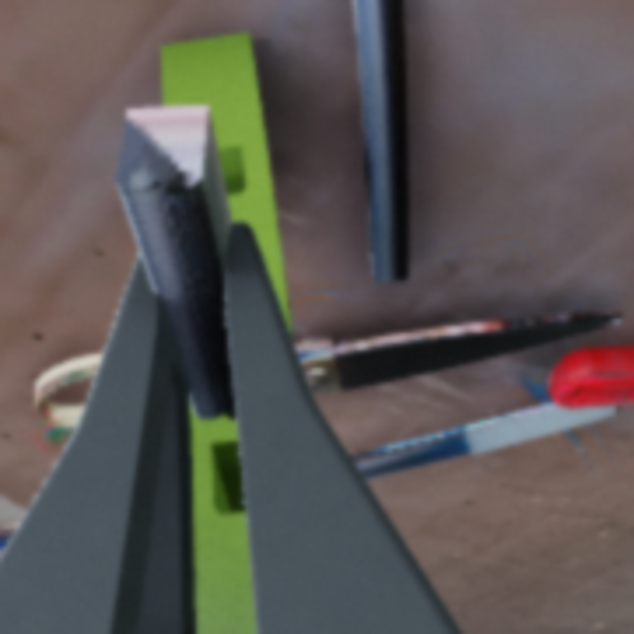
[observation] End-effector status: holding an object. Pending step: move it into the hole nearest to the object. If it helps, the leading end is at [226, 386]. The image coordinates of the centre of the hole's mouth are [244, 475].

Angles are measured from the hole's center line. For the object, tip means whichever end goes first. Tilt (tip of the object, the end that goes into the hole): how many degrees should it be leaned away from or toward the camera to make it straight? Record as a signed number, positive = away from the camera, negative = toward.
-2°
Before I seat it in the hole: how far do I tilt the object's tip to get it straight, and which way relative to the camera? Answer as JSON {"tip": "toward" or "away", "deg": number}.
{"tip": "toward", "deg": 2}
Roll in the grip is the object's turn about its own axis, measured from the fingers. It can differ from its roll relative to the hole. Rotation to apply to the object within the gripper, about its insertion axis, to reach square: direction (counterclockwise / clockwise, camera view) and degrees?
counterclockwise, 7°
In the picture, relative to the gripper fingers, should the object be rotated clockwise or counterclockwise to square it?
It should be rotated counterclockwise.
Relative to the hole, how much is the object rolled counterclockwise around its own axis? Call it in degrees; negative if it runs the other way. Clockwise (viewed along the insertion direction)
-8
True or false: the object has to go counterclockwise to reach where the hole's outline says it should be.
True.
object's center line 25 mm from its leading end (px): [204, 297]
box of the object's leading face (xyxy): [193, 353, 258, 420]
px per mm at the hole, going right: 5.6
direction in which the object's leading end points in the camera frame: [0.21, 0.62, 0.76]
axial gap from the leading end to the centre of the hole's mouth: 31.8 mm
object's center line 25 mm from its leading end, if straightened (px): [203, 291]
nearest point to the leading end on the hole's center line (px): [222, 386]
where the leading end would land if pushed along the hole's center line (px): [247, 475]
